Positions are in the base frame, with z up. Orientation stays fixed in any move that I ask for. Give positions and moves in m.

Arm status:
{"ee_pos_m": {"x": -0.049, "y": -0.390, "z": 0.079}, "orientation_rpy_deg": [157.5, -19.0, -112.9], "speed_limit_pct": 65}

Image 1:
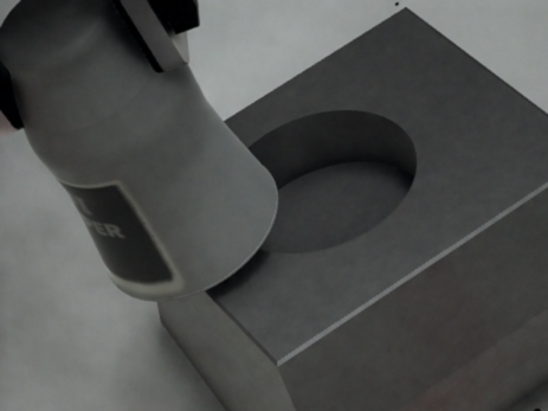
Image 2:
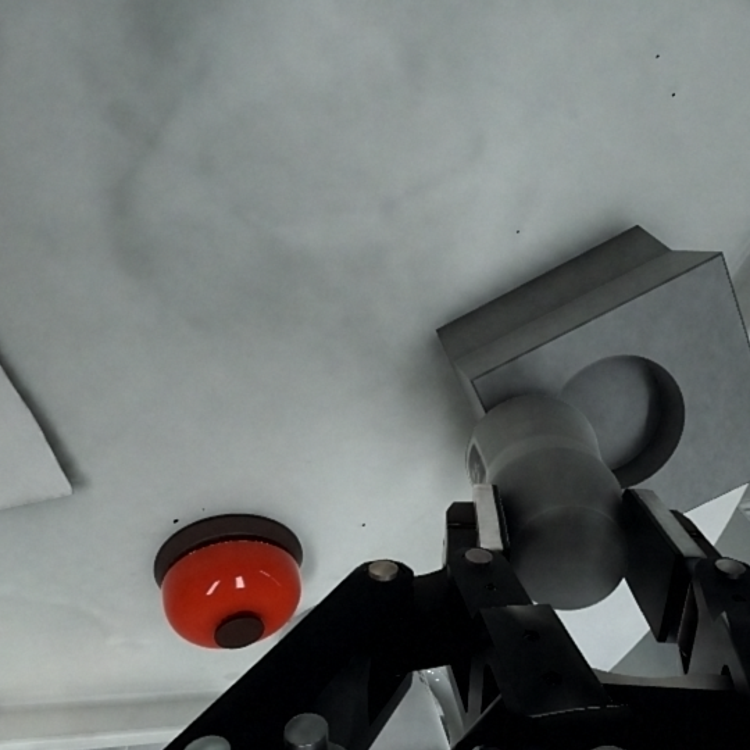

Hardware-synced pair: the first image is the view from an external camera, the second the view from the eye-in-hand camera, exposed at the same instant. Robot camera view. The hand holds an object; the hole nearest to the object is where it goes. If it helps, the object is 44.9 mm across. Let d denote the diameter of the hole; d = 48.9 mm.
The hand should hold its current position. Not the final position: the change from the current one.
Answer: {"x": 0.000, "y": 0.000, "z": 0.000}
